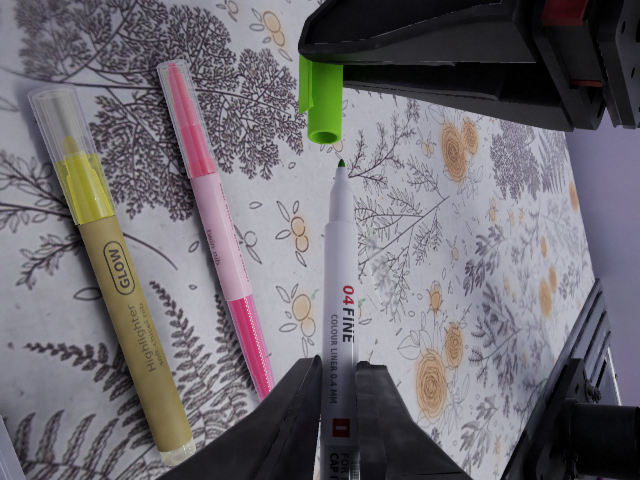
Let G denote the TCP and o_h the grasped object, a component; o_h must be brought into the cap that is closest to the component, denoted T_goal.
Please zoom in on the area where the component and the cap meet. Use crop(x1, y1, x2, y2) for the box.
crop(270, 90, 410, 230)
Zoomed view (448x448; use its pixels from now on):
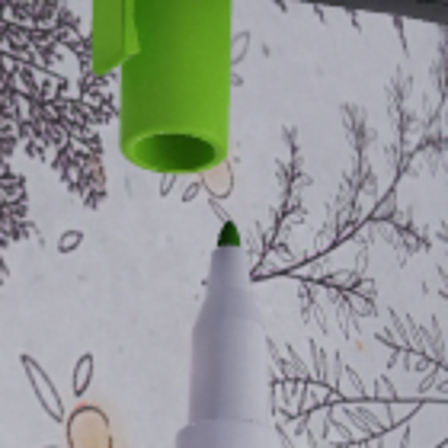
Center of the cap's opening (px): [173, 151]
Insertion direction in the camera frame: [0.03, -0.97, 0.23]
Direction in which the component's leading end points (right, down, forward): [0.02, -0.93, 0.35]
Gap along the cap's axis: 7.4 mm
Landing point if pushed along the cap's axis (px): [230, 153]

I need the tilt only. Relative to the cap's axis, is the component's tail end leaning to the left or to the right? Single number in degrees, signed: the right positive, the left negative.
0

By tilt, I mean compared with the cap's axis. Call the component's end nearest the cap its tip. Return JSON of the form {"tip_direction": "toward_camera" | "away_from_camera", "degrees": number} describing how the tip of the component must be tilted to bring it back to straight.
{"tip_direction": "toward_camera", "degrees": 7}

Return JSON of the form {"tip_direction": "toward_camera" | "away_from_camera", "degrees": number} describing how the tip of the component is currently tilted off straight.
{"tip_direction": "away_from_camera", "degrees": 7}
